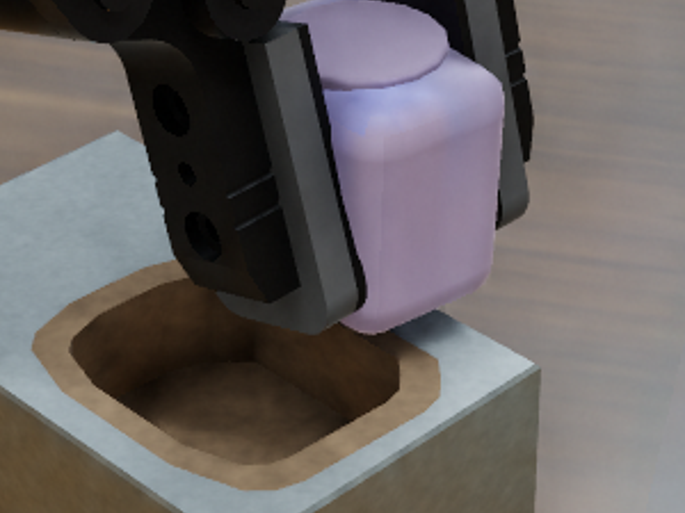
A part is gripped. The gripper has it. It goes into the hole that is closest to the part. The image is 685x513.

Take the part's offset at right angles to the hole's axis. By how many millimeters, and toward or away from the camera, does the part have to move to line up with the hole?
13 mm toward the camera.

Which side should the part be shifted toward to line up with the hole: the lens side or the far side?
the lens side

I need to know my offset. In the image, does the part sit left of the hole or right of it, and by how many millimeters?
Right of it, 16 mm

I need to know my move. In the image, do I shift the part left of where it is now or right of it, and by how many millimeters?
Left of it, 16 mm

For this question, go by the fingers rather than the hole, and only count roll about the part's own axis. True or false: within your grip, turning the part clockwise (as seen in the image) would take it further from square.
True

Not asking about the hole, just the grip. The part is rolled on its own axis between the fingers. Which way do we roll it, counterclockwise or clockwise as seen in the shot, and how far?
Counterclockwise, 6°
